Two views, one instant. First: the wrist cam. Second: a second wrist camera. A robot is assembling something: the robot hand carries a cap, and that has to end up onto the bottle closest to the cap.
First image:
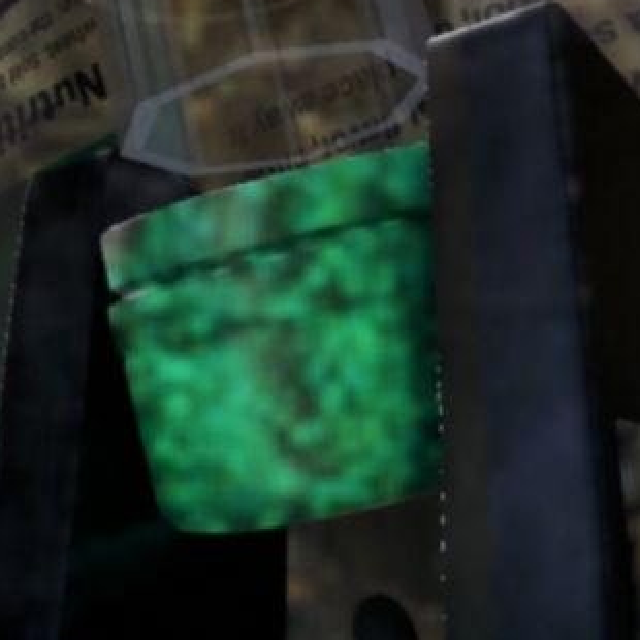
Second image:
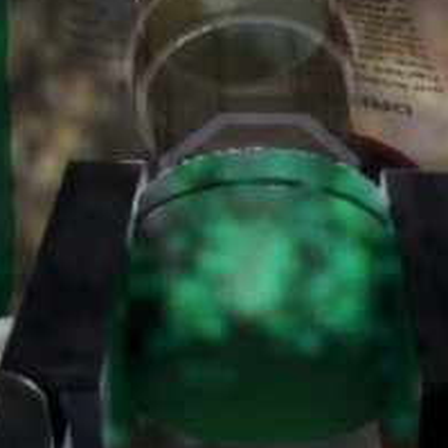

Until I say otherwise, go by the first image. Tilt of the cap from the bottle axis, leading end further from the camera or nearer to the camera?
nearer

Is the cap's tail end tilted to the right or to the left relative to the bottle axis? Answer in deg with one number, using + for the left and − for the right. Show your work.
Leading end at [300, 188]
10 mm back along its center line: [340, 350]
If it were straight, that would be at [338, 348]
The difference has a component of 1.9 px to the right
At about 16.89 px/mm, that's 1.9 / 16.89 = 0.1 mm
Its tail end leans asin(0.1 / 10) = 1° that way, so its leading end points to the left
Answer: -1
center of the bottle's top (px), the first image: [280, 114]
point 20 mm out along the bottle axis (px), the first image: [355, 433]
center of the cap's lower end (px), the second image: [263, 227]
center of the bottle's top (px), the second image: [257, 190]
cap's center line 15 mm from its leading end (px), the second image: [260, 369]
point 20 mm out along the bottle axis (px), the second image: [275, 350]
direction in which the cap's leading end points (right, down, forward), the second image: [0.01, -0.85, 0.52]
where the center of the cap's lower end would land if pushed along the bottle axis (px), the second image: [258, 190]
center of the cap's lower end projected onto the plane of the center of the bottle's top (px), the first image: [282, 113]

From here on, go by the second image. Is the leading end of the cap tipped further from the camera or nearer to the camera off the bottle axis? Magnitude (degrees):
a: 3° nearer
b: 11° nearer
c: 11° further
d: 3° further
b

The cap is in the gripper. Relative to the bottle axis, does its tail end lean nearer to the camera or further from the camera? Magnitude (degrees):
further, 11°
